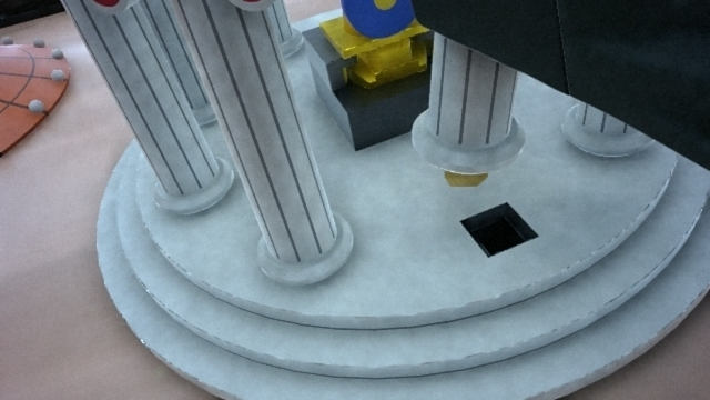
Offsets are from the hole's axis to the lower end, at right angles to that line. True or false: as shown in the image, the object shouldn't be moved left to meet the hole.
True
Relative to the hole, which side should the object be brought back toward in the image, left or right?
Right
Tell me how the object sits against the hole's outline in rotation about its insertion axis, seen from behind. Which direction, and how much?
Clockwise, 22 degrees
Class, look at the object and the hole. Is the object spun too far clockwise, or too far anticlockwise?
clockwise
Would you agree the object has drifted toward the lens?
No
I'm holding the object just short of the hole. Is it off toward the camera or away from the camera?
It's off away from the camera.
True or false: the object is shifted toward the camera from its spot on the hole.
False
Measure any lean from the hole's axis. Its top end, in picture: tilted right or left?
right
